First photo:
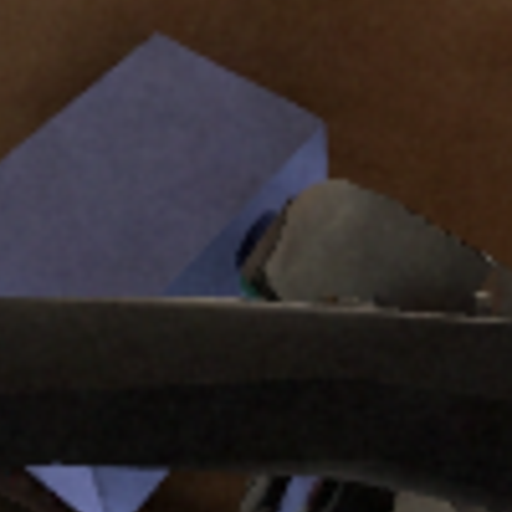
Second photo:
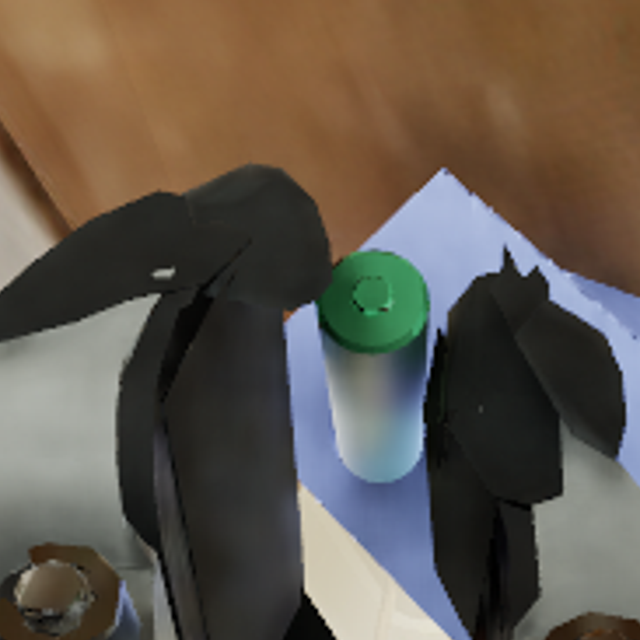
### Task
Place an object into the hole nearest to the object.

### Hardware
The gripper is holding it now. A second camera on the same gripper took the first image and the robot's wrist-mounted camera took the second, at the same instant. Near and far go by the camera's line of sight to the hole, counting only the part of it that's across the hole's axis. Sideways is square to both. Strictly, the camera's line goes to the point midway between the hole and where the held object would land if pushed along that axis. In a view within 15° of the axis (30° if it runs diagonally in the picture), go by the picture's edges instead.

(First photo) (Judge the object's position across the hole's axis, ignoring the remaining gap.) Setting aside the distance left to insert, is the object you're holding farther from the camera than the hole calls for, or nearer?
Nearer
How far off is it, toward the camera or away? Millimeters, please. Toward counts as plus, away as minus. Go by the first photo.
+2 mm
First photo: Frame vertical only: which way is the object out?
Toward the bottom
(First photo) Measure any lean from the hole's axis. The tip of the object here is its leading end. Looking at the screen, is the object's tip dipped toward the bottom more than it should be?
No
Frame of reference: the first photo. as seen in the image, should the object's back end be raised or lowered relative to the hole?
it should be raised.
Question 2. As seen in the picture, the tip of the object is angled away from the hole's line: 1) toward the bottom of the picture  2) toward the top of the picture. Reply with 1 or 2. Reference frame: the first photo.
2
